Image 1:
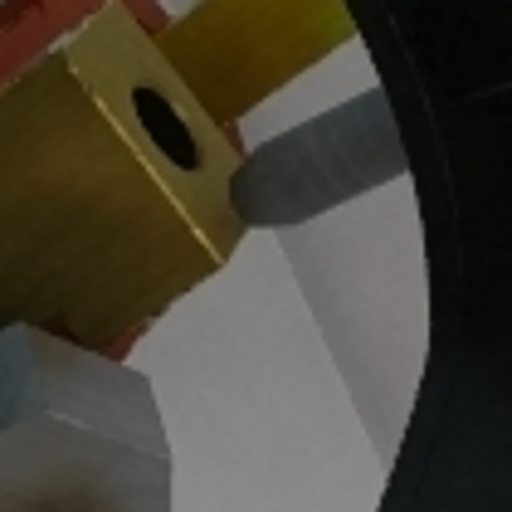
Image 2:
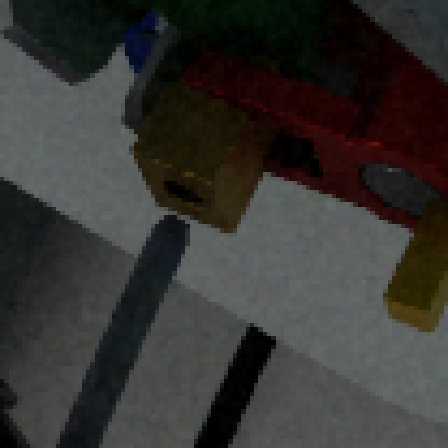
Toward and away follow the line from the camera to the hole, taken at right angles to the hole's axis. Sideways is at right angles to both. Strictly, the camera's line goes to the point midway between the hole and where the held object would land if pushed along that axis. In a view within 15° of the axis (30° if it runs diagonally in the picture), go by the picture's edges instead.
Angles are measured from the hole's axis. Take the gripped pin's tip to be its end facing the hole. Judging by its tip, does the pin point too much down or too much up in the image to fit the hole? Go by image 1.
up
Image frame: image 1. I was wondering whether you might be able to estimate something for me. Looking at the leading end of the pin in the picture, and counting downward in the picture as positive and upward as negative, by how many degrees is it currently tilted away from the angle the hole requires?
-9°
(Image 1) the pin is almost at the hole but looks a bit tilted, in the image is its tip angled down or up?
its tip is angled up.
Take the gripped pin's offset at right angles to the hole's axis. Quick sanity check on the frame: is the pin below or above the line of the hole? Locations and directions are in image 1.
Below
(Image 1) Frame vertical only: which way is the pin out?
Toward the bottom
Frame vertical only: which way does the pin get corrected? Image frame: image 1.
Toward the top
